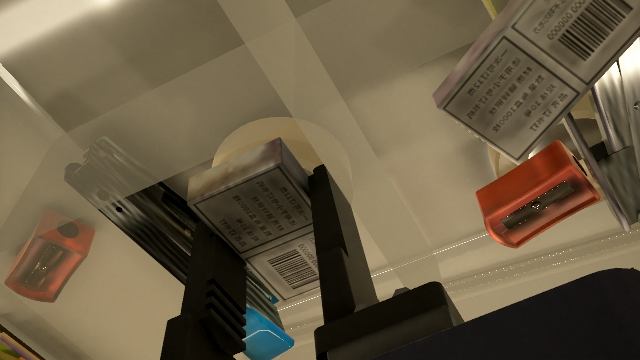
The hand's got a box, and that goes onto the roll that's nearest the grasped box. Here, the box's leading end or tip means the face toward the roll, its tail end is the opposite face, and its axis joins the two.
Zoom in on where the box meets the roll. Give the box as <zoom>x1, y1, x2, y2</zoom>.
<zoom>120, 50, 430, 360</zoom>
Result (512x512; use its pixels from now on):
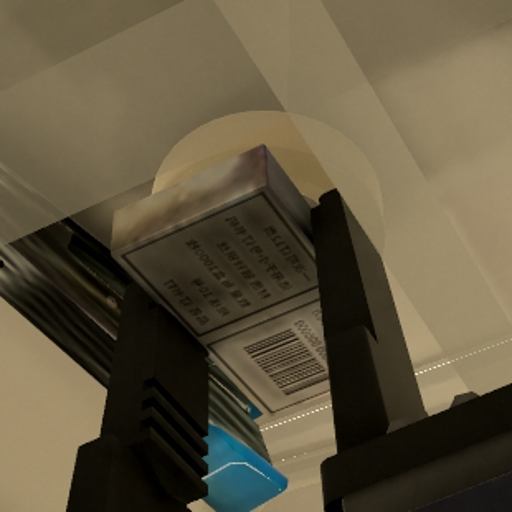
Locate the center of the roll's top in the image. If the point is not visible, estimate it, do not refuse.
[266, 244]
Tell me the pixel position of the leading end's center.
[264, 271]
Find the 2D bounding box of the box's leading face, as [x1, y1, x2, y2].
[112, 141, 397, 376]
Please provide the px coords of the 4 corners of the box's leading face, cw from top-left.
[112, 211], [264, 141], [397, 323], [264, 376]
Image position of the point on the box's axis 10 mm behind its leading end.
[267, 313]
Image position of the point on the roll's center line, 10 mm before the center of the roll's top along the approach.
[265, 279]
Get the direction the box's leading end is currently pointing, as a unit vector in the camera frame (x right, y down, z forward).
[-0.09, -0.68, 0.73]
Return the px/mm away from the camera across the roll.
3.9
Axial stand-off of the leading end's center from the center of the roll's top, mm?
19.0 mm
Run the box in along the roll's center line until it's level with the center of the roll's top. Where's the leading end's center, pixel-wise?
[266, 204]
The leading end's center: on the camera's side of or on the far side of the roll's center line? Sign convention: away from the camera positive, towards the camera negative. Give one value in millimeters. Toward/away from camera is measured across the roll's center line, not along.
-10.2
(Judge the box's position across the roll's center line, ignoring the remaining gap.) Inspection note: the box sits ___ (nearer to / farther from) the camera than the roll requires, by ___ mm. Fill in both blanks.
Nearer to, 10.2 mm
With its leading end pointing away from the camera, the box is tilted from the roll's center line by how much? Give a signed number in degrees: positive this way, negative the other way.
-3
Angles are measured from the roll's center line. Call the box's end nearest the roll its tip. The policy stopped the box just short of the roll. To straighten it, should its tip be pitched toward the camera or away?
Its tip should be pitched away from the camera.
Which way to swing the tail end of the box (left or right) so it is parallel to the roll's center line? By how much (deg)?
Left, 4 degrees
